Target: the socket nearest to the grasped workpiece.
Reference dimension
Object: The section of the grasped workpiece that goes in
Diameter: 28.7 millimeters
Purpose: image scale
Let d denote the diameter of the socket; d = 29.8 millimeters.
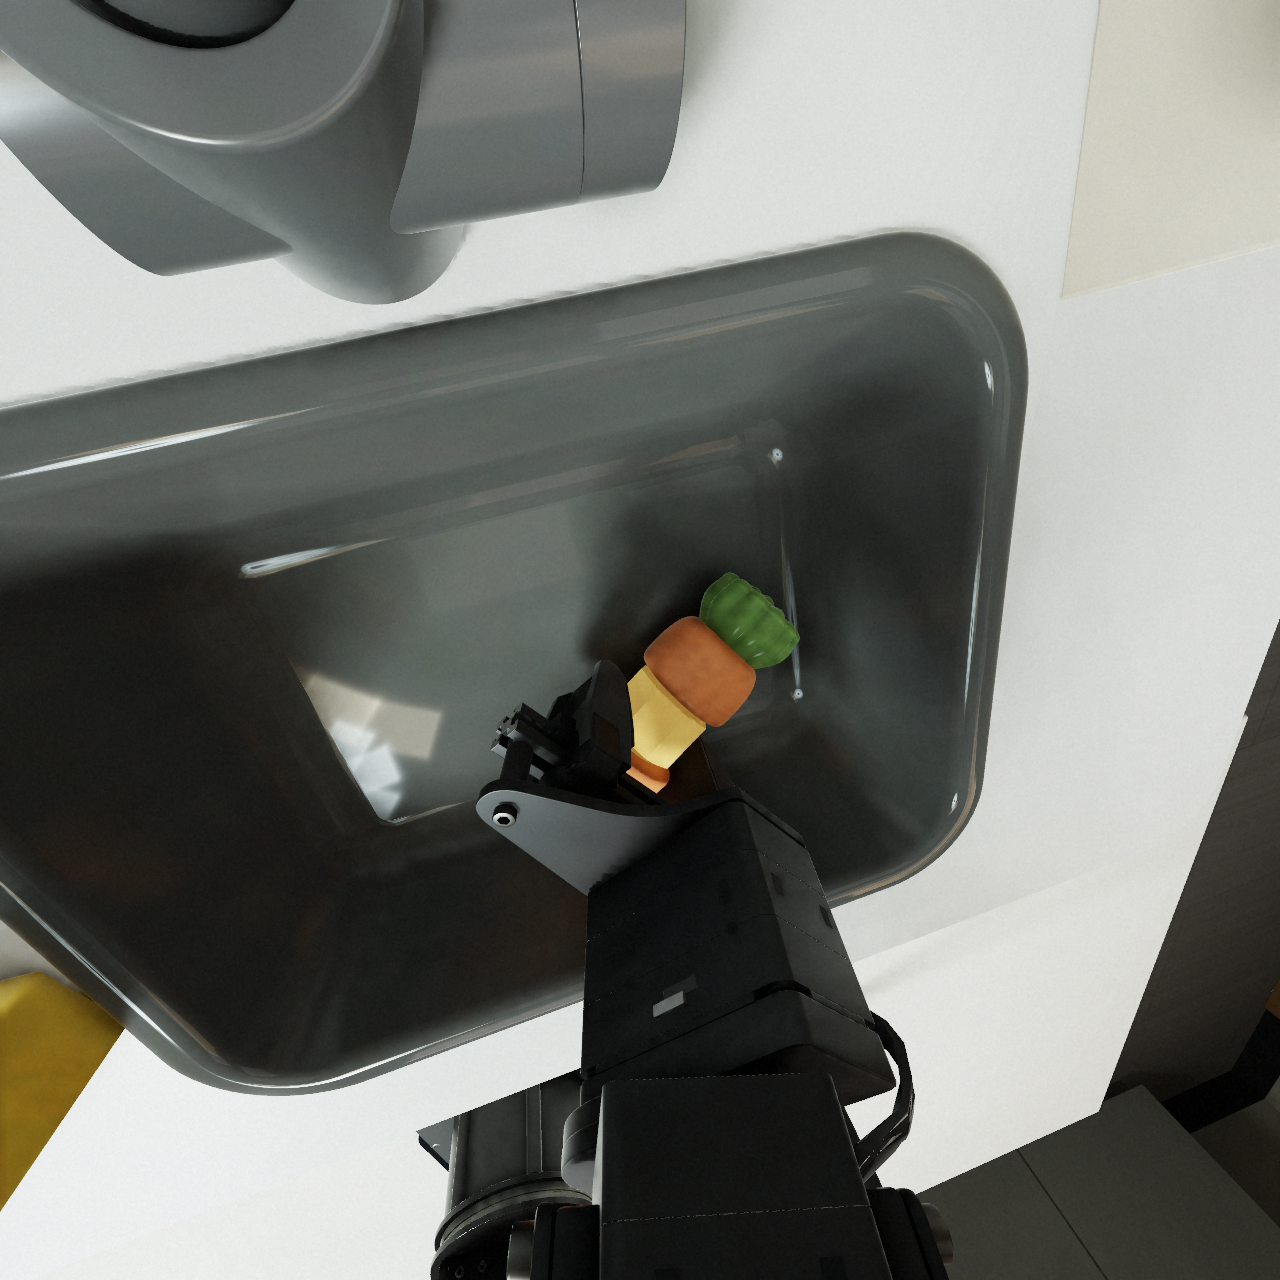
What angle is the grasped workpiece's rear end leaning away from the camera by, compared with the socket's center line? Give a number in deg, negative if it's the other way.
0
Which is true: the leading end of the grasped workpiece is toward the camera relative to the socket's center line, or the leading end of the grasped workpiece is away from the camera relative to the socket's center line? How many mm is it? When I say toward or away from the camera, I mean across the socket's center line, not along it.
Can't tell exactly from this view: somewhere between 6.0 mm toward and 4.0 mm away. A closer look or another angle would help.
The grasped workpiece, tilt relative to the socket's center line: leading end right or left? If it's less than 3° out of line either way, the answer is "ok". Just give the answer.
ok
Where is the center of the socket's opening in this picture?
(679, 691)
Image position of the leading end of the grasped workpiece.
(674, 695)
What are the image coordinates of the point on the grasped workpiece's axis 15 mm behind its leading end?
(645, 726)
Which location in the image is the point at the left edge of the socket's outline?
(647, 660)
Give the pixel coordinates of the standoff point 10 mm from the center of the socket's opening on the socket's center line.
(659, 712)
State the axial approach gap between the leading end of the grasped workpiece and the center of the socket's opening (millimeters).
1.7 mm
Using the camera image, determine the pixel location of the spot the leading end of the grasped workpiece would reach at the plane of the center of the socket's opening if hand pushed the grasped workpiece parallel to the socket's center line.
(678, 691)
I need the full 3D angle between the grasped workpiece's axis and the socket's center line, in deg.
1°
